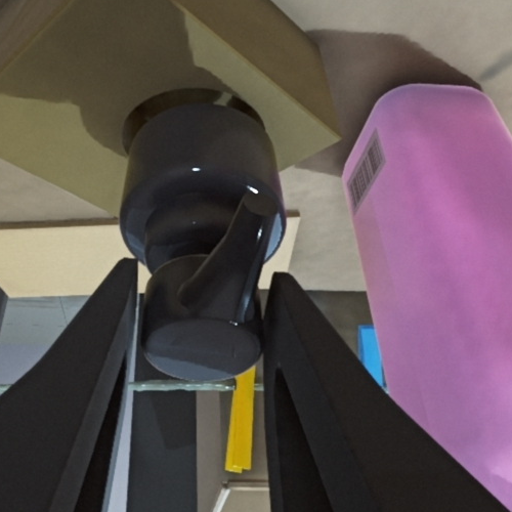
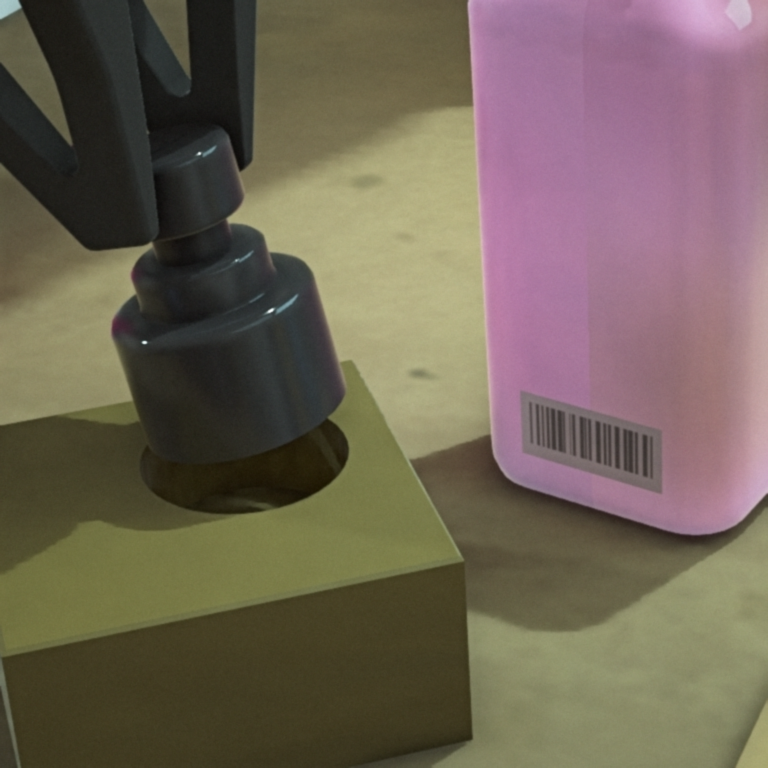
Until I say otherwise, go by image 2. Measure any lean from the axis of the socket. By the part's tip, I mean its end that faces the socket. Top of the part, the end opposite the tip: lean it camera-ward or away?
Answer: Camera-ward
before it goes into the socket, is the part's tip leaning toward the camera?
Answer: yes
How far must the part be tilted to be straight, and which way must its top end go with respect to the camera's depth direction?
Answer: 6 degrees, top end toward the camera
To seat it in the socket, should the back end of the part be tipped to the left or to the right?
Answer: right
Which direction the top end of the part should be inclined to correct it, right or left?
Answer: It should be inclined to the right.
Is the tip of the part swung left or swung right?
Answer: It's swung right.
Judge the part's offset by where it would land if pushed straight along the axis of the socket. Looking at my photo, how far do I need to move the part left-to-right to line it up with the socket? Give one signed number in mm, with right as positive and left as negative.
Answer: -1 mm
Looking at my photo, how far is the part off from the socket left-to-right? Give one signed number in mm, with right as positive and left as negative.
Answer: +1 mm
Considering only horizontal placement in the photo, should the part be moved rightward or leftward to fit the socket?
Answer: It should be moved leftward.
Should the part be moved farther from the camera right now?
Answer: No
